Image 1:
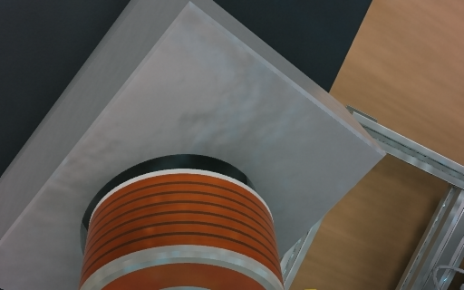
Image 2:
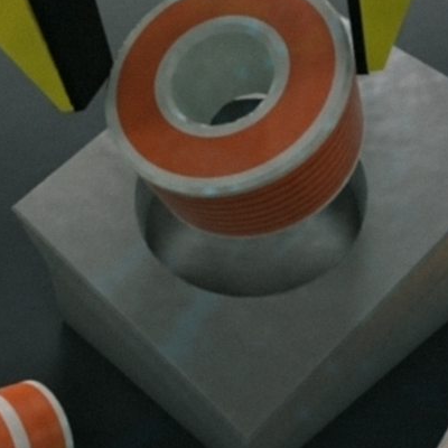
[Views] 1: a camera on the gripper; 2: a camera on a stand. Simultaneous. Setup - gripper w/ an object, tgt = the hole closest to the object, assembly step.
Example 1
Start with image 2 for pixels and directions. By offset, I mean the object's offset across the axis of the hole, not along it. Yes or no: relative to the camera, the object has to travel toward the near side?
Yes
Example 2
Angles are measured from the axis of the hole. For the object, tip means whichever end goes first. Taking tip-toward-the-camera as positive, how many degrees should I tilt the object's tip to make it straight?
6.6 degrees
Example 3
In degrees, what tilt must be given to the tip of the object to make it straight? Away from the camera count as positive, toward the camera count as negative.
-6.6°
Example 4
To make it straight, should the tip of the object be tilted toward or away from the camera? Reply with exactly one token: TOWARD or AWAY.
TOWARD
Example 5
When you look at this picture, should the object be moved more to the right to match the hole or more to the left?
left
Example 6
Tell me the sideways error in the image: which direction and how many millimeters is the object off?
Right, 1 mm
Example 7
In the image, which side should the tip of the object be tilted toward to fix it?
Left
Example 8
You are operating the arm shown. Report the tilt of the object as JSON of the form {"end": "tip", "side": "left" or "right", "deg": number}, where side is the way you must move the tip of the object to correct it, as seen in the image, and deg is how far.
{"end": "tip", "side": "left", "deg": 11.6}
